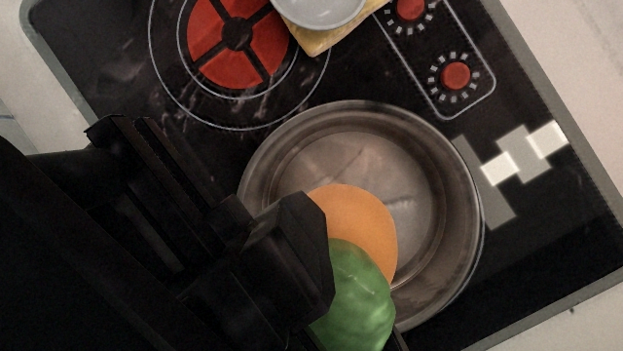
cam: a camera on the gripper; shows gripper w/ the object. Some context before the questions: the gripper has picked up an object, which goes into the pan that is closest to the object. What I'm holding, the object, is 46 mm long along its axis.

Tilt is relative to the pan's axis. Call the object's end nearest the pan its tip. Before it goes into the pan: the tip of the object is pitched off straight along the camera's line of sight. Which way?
Toward the lens
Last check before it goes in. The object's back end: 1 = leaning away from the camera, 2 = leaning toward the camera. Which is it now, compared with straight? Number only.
1
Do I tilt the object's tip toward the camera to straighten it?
No.
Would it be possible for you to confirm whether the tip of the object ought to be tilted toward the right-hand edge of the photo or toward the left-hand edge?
It ought to be tilted toward the left-hand edge.
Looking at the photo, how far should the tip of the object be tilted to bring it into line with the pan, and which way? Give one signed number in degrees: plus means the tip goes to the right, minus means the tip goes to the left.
-6°
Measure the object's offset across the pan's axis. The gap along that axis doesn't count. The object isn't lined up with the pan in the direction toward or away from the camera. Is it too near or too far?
Too near
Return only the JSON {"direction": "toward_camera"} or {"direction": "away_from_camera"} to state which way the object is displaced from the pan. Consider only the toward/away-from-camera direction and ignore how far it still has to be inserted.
{"direction": "toward_camera"}
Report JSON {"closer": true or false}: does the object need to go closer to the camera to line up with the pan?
{"closer": false}
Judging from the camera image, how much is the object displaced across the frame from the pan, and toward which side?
4.9 mm toward the left
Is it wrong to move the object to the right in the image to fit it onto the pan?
No
